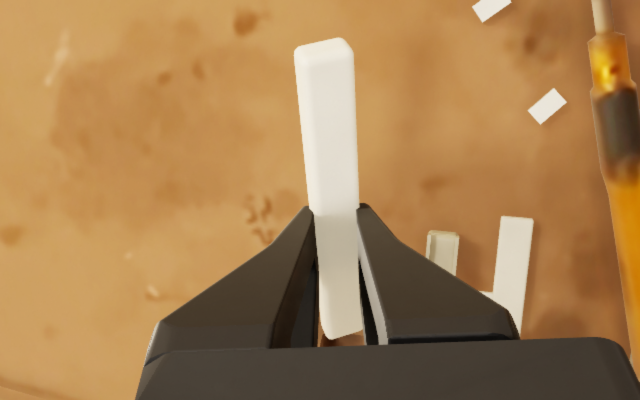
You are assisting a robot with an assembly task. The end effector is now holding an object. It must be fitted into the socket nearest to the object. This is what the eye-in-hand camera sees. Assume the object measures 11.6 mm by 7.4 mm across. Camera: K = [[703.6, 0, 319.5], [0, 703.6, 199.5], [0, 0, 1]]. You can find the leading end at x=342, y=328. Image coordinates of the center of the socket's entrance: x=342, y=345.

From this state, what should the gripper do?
Twist the object 29° clockwise, as seen from its back end. Move the object 3.4 mm away from the camera. Then push it straight in.
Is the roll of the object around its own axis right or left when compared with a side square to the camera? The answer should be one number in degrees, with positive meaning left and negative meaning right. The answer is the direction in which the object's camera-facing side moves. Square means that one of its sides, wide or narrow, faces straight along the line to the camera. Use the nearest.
-16
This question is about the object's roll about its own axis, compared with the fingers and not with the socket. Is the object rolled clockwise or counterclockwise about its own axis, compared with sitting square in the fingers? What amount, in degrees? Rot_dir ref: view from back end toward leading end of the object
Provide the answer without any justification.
counterclockwise, 18°
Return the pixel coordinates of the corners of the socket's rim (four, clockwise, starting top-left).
x=323, y=330, x=366, y=336, x=362, y=361, x=317, y=355
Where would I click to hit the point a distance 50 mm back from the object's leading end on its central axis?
x=333, y=200
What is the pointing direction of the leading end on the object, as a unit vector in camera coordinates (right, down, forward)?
[0.07, 0.75, 0.66]
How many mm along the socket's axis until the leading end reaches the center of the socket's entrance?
13.2 mm
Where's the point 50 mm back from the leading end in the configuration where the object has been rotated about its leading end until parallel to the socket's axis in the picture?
x=338, y=201
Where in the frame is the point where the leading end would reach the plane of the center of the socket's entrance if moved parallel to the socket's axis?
x=343, y=354
